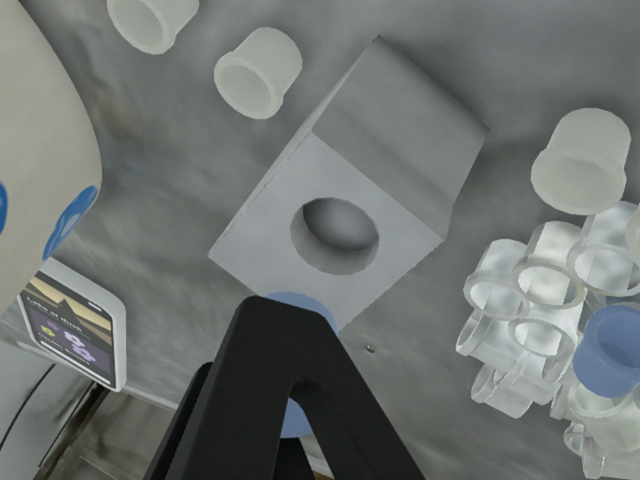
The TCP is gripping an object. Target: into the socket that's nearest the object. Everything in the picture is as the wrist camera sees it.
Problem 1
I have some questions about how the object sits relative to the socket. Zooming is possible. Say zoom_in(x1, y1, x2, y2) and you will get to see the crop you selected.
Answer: zoom_in(230, 110, 510, 390)
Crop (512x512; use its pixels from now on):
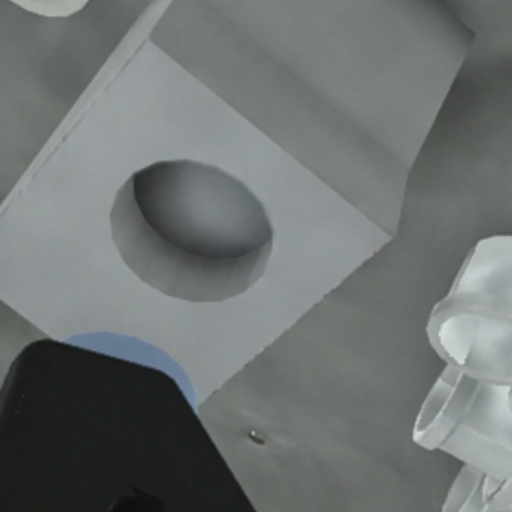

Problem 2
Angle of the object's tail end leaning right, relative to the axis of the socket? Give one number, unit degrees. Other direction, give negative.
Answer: +6

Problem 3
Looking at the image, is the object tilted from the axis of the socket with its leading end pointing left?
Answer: Yes

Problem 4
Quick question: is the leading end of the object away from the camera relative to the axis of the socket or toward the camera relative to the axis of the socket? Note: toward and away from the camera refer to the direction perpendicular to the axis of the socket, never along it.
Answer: Toward

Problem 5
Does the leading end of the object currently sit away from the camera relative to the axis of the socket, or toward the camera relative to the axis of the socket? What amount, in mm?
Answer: Toward, 3.6 mm

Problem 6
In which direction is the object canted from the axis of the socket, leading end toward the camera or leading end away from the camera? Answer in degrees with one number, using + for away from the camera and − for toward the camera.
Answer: 0

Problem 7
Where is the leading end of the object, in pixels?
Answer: (114, 395)

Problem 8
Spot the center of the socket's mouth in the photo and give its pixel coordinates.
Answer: (190, 233)

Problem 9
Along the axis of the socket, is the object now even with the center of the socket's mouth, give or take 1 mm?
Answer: No

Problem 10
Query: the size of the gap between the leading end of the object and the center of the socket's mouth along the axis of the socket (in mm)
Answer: 35.4 mm

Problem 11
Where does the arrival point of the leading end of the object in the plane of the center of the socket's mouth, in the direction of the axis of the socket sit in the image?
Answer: (198, 210)

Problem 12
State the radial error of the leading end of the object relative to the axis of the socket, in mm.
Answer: 3.6 mm
